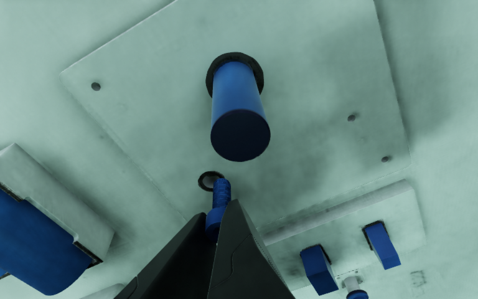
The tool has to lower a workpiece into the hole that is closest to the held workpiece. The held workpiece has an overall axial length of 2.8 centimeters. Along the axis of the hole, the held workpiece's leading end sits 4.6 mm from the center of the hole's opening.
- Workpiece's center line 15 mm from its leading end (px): (221,208)
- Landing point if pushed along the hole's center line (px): (222,178)
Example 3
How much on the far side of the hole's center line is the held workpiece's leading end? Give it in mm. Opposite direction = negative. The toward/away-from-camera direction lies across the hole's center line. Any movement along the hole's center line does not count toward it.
-2
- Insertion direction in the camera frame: [-0.06, -0.54, 0.84]
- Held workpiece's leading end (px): (222,185)
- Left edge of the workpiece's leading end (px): (213,184)
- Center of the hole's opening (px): (211,181)
